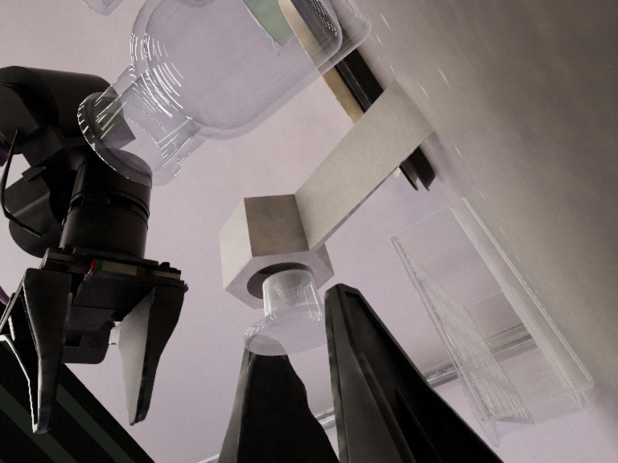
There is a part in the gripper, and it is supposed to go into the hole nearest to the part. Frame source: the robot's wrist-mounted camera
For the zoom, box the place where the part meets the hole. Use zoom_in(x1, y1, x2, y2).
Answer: zoom_in(220, 220, 360, 360)
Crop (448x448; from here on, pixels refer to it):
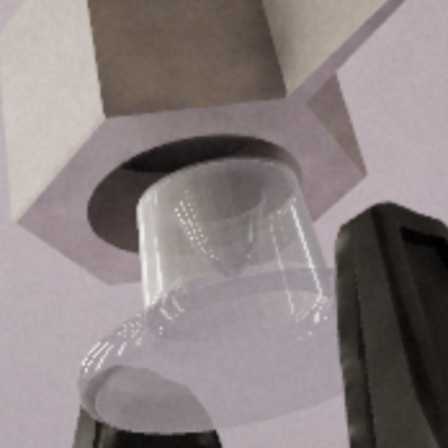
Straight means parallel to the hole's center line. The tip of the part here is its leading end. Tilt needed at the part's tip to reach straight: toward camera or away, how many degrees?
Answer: Away, 4.8°
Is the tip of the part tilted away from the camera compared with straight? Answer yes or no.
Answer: no
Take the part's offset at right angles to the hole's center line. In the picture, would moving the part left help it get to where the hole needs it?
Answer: Yes
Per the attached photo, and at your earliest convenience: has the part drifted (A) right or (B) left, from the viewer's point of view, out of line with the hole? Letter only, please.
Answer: A
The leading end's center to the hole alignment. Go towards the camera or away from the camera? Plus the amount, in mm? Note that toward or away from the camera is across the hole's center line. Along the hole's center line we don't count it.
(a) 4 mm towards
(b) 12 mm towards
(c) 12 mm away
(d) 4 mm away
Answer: d
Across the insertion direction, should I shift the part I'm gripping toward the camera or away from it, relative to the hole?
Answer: I should shift it away from the camera.
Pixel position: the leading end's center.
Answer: (217,197)
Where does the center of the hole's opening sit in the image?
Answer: (196,199)
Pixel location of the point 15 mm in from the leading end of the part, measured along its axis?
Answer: (242,312)
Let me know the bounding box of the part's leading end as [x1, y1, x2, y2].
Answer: [136, 155, 297, 235]
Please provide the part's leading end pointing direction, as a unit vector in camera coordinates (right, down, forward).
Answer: [-0.22, -0.80, 0.55]
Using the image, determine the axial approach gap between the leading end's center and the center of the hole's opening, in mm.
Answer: 3
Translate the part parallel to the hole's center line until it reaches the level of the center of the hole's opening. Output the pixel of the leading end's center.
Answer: (213,176)
